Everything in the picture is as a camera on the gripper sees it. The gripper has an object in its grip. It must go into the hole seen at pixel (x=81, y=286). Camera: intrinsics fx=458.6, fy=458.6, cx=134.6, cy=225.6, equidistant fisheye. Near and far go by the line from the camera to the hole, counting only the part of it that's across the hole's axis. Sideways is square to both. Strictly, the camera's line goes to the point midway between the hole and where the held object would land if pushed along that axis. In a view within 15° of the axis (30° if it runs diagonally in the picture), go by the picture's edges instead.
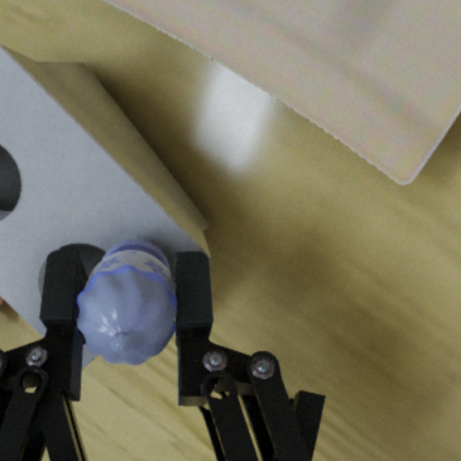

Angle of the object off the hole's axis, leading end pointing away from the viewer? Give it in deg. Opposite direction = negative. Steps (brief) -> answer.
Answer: If it were straight, the object would be seen about 18° from end-on
It's seen about 22° from end-on
Its back end leans 22 - 18 = 4° away from the viewer, so its leading end points toward the viewer
Final answer: -4
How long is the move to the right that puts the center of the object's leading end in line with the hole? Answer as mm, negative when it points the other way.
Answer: -12.8
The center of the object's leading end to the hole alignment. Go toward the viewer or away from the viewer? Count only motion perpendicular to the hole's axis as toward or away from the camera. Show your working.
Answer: Leading end at (135, 272), hole at (81, 286)
Gap along the axis ≈ 2.9 mm
Pushed straight in, it lands at (135, 269)
Its miss has a component of 37.0 px toward the viewer
Scale that way ≈ 3.19 px/mm
Offset = 37.0 / 3.19 = 11.6 mm
Final answer: Away
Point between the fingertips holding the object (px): (129, 277)
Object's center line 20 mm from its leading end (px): (129, 301)
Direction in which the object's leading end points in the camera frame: [0.07, -0.27, 0.96]
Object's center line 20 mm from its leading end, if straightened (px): (128, 296)
